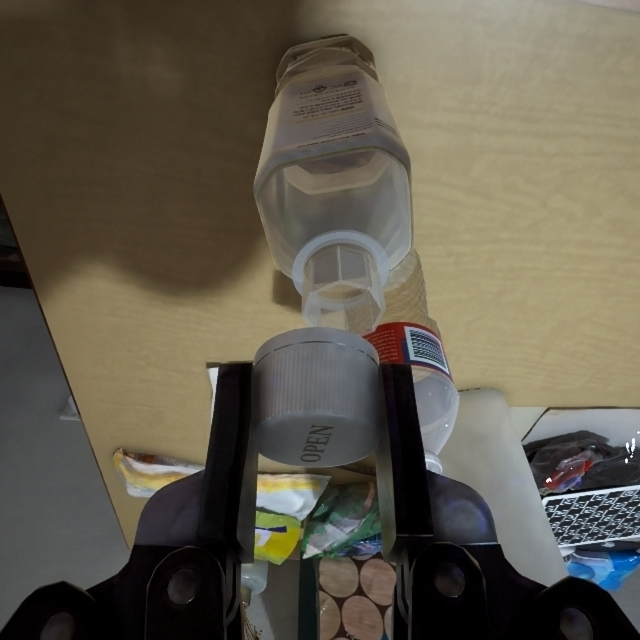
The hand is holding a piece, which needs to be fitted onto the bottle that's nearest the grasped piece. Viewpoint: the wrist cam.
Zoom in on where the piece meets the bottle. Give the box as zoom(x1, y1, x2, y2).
zoom(150, 220, 460, 530)
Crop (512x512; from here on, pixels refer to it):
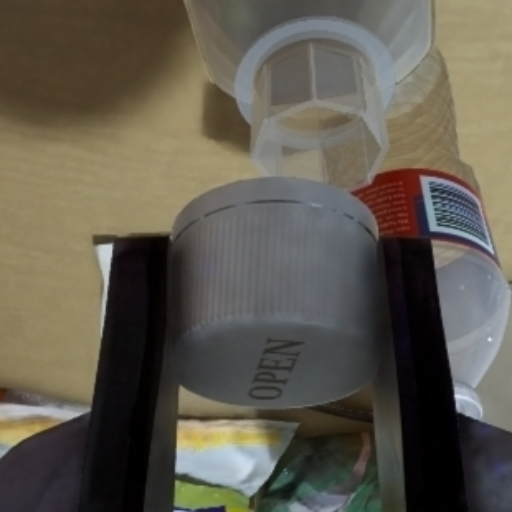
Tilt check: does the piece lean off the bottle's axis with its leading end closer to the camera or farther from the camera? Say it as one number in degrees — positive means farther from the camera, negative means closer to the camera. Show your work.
Leading end at [275, 237]
20 mm back along its center line: [274, 363]
If it were straight, that would be at [275, 351]
The difference has a component of 13.3 px farther from the camera
At about 4.18 px/mm, that's 13.3 / 4.18 = 3.2 mm
Its tail end leans asin(3.2 / 20) = 9° that way, so its leading end points closer to the camera
Answer: -9
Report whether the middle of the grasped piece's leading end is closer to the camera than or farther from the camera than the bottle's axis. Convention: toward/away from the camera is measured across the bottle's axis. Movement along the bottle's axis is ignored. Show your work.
Leading end at [275, 237], bottle at [319, 153]
Gap along the axis ≈ 27.6 mm
Pushed straight on, it lands at [274, 121]
Its miss has a component of 34.1 px closer to the camera
Scale that way ≈ 4.16 px/mm
Offset = 34.1 / 4.16 = 8.2 mm
Answer: Closer
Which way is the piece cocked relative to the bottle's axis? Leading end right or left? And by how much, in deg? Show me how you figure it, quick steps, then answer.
Leading end at [275, 237]
20 mm back along its center line: [274, 363]
If it were straight, that would be at [275, 351]
The difference has a component of 1.7 px left
At about 7.46 px/mm, that's 1.7 / 7.46 = 0.2 mm
Its tail end leans asin(0.2 / 20) = 1° that way, so its leading end points right
Answer: Right, 1 degree
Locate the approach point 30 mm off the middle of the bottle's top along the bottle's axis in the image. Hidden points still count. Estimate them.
[328, 282]
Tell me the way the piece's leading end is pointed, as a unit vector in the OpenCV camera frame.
[0.00, -0.79, 0.61]
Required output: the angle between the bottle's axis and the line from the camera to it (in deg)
42 degrees
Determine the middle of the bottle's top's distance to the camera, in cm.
14.1 cm
